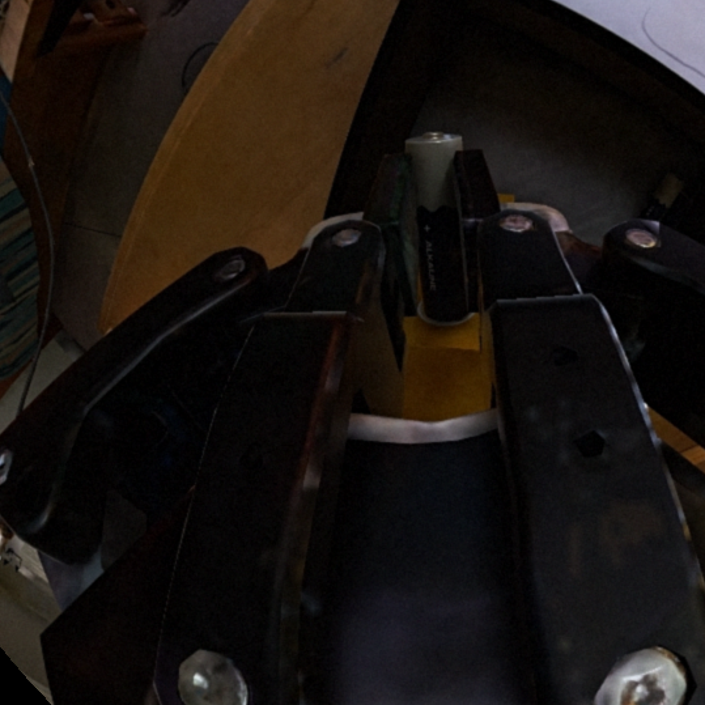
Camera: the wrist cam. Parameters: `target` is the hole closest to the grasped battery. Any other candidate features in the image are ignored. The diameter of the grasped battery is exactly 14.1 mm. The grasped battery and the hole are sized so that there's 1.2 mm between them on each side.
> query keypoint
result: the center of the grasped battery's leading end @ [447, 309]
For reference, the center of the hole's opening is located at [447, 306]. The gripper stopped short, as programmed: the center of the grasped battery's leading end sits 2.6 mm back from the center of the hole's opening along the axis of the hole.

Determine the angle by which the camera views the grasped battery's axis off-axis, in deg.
60°
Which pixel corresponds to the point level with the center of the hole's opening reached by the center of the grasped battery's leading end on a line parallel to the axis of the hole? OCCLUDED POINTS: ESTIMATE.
[448, 316]
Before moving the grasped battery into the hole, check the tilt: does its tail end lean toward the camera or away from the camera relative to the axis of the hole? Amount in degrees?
Away, 7°
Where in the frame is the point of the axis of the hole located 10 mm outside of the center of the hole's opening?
[444, 279]
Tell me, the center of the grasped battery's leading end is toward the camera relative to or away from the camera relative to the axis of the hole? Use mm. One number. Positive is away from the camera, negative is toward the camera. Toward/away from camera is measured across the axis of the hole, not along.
-4.9
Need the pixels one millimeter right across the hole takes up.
3.3
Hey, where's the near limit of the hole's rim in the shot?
[448, 323]
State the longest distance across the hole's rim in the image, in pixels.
54 px
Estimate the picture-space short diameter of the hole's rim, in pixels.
32 px
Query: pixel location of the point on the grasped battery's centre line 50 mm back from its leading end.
[433, 134]
